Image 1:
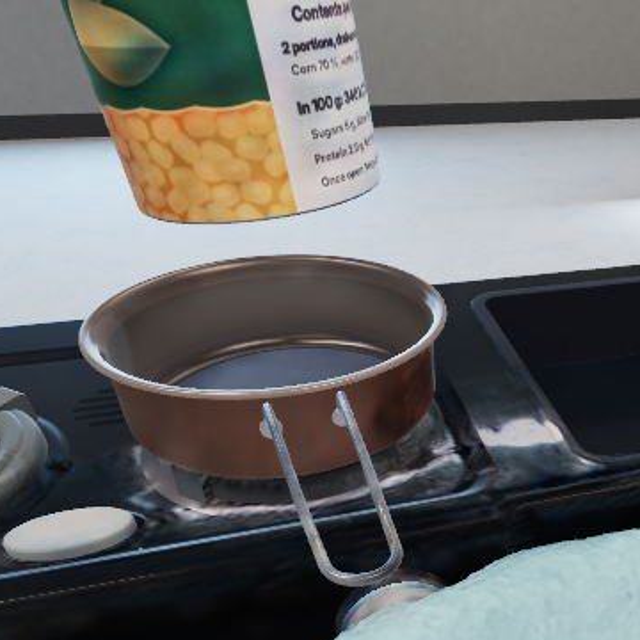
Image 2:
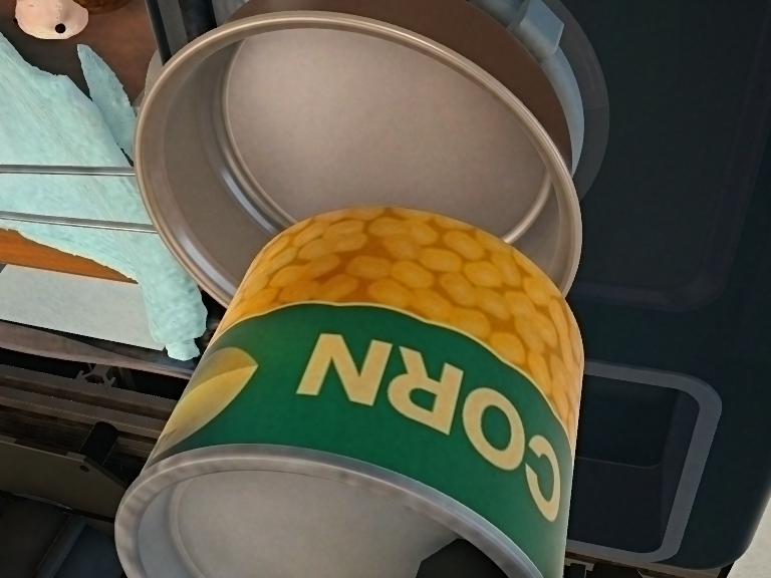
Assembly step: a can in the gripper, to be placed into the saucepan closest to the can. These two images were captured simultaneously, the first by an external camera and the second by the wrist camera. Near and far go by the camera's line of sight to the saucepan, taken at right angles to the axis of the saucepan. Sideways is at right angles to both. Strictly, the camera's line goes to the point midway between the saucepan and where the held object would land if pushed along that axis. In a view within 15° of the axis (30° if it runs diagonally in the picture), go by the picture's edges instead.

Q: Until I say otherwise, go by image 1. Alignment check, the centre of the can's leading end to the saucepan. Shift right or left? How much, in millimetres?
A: left, 3.7 mm
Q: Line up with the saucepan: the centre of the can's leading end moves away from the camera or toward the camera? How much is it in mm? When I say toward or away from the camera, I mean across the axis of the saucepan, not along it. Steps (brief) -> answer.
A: Image 1: leading end at [264, 189], saucepan at [274, 312]
Image 2: leading end at [406, 345], saucepan at [349, 223]
Let g be the gap along the axis, d the offset away from image 1's camera, and s the offset to the right in image 1
s ≈ 3.7 mm
In image 1 it looks 33.4 mm out along the axis: 0.93 g + 0.38 d = 33.4
In image 2 it looks 19.2 mm across the axis (right is positive): 0.92 d + 0.39 s = 19.2
Solving: g = 28.0 mm, d = 19.3 mm
=> toward, 19.3 mm
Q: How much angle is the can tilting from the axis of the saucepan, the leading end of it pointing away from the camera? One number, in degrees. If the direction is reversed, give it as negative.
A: -2
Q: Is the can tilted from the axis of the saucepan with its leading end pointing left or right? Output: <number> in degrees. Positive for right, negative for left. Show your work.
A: Leading end at [264, 189]
30 mm back along its center line: [231, 66]
If it were straight, that would be at [240, 66]
The difference has a component of 8.6 px left
At about 4.13 px/mm, that's 8.6 / 4.13 = 2.1 mm
Its tail end leans asin(2.1 / 30) = 4° that way, so its leading end points right
=> +4
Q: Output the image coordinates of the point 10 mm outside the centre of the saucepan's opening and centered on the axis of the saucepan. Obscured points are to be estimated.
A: [267, 278]
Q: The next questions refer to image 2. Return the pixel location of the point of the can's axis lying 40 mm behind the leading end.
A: [353, 519]
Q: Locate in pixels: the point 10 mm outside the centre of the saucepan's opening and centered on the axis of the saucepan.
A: [336, 254]
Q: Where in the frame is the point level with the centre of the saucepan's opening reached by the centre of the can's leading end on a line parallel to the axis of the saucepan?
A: [438, 247]
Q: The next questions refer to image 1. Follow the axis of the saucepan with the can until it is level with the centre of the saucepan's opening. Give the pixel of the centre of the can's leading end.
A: [283, 286]
